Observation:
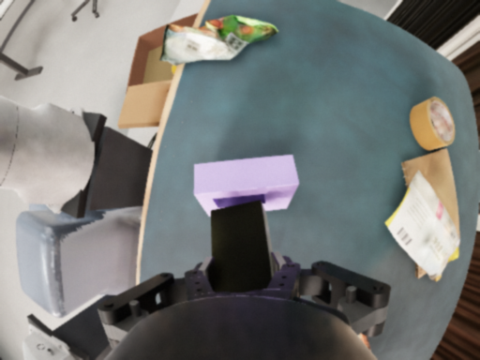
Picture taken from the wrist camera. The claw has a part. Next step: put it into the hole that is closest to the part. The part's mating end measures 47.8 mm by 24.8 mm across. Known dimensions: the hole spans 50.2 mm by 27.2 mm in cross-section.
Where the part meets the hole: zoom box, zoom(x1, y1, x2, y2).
zoom(130, 150, 300, 320)
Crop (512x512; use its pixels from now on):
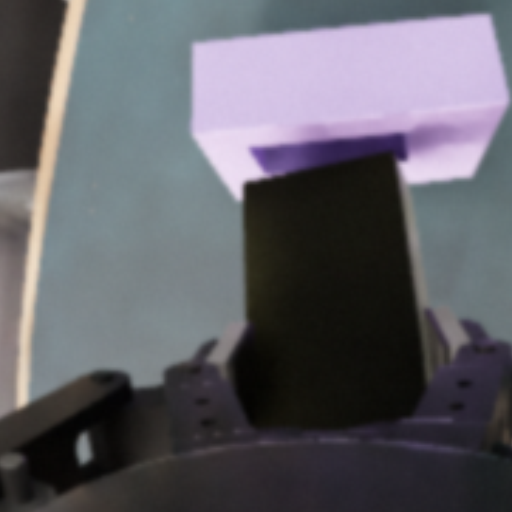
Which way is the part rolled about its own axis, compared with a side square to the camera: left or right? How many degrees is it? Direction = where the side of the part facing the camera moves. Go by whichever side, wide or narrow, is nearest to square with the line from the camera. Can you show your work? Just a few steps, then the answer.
Across its leading end, its midline runs from [258, 198] to [402, 168]
Square to the camera, that would run from [252, 189] to [403, 178]
So it's rolled about 16° left
Answer: Left, 16°
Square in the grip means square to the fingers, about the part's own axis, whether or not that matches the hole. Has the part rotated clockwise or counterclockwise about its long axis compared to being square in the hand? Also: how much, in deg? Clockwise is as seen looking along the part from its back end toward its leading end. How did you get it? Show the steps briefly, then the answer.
Across its leading end, its midline runs from [258, 198] to [402, 168]
Square in the fingers, that would run from [253, 190] to [404, 177]
So it's rolled about 14° counterclockwise
Answer: Counterclockwise, 14°
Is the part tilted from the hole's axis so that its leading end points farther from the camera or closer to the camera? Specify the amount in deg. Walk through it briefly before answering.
If it were straight, the part would be seen about 73° from end-on
It's seen about 62° from end-on
Its back end leans 73 - 62 = 11° closer to the camera, so its leading end points farther from the camera
Answer: Farther, 11°
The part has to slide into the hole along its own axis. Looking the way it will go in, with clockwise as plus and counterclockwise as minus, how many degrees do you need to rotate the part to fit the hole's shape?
+14°
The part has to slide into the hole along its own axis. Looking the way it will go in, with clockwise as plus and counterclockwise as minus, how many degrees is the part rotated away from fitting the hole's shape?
-14°
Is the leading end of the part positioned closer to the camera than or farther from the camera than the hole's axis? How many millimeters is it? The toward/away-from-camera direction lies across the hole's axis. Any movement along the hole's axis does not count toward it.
Unclear from this view: somewhere between 4.0 mm closer and 8.0 mm farther. A closer look or another angle would help.
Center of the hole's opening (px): [332, 155]
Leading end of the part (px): [328, 184]
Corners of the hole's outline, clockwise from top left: [247, 147], [413, 131], [407, 160], [261, 175]
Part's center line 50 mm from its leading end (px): [339, 340]
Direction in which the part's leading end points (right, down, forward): [-0.07, -0.80, 0.59]
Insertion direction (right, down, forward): [-0.09, -0.90, 0.43]
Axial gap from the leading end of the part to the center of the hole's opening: 9.9 mm
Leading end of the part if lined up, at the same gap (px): [335, 184]
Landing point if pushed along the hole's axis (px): [325, 154]
